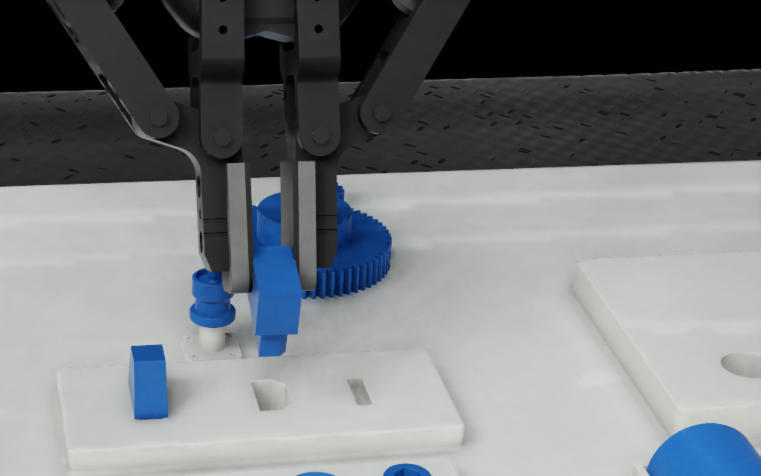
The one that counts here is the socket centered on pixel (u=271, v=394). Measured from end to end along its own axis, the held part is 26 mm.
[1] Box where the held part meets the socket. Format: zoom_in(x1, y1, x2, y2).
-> zoom_in(140, 156, 460, 476)
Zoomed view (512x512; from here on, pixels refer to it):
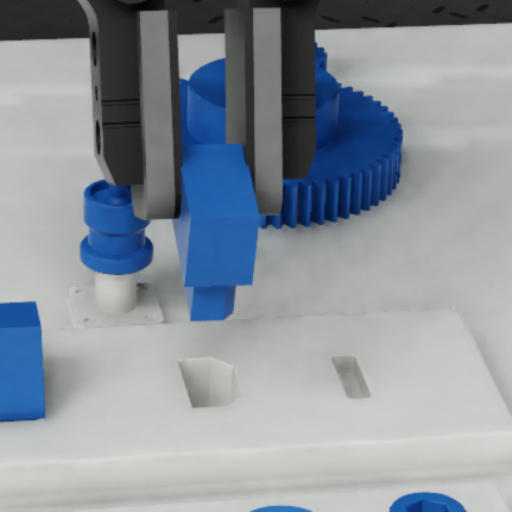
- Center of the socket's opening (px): (210, 382)
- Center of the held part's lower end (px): (206, 290)
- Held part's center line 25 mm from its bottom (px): (217, 184)
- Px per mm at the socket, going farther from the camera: 2.6
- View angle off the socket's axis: 61°
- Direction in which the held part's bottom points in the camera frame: [-0.11, 0.79, 0.60]
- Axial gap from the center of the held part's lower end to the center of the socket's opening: 2.5 cm
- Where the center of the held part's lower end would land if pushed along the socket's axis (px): (202, 408)

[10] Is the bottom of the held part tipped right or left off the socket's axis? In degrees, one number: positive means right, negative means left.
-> -3

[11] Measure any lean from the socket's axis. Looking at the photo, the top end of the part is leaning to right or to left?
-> right

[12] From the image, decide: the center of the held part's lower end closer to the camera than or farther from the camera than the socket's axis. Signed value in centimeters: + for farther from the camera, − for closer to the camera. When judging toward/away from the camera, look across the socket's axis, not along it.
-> -1.0

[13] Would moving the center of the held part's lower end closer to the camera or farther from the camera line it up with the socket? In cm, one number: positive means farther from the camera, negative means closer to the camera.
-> 1.0

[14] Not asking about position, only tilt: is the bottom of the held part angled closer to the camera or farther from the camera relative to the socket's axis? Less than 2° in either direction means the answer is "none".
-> Farther

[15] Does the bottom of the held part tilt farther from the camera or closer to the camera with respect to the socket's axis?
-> Farther
